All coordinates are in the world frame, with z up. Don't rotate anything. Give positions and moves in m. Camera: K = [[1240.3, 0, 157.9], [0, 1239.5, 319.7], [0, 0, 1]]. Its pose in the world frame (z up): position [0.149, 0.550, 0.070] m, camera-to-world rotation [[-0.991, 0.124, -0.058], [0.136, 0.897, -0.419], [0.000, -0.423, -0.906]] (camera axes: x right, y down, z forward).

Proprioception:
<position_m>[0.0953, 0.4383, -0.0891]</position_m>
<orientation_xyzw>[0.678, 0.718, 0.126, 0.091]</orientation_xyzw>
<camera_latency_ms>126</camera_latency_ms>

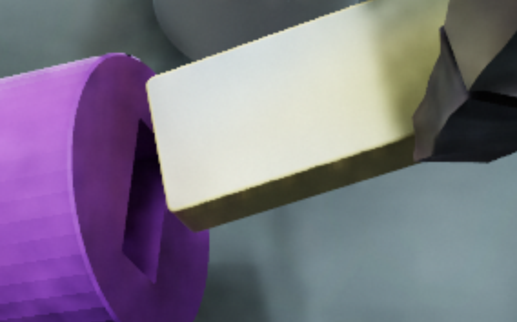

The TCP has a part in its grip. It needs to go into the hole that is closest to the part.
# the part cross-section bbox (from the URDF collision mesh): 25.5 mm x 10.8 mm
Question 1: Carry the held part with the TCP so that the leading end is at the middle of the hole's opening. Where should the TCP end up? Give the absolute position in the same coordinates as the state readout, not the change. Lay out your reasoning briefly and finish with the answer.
Now at [0.0953, 0.4383, -0.0891]
Move by [0.0038, 0.0024, -0.0094]
x: 0.0953 + 0.0038 = 0.0991
y: 0.4383 + 0.0024 = 0.4407
z: -0.0891 - 0.0094 = -0.0985
Answer: [0.0991, 0.4407, -0.0985]
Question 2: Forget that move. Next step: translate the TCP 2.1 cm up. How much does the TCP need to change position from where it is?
[0.0000, 0.0000, 0.0210]
